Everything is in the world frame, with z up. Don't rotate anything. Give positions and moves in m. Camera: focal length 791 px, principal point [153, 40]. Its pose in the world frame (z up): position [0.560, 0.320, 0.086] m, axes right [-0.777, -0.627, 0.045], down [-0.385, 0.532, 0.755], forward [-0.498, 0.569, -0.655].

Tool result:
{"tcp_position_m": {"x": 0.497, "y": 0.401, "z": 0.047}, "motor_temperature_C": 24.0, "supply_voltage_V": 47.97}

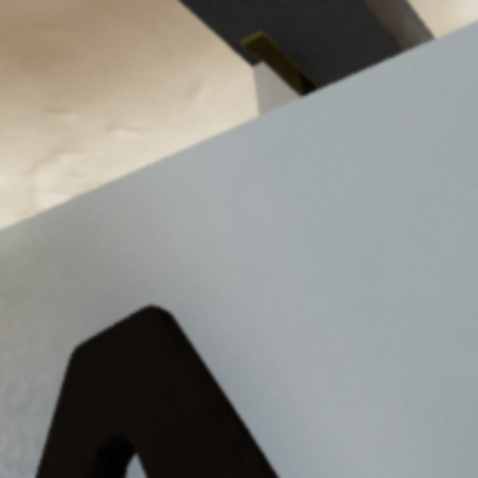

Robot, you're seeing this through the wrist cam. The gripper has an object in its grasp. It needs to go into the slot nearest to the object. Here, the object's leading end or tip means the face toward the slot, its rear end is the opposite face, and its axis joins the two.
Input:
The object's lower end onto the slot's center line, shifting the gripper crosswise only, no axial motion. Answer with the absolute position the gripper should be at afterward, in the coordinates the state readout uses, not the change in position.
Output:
{"x": 0.500, "y": 0.398, "z": 0.047}

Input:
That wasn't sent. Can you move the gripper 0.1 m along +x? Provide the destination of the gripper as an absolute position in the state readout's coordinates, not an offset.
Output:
{"x": 0.597, "y": 0.401, "z": 0.047}
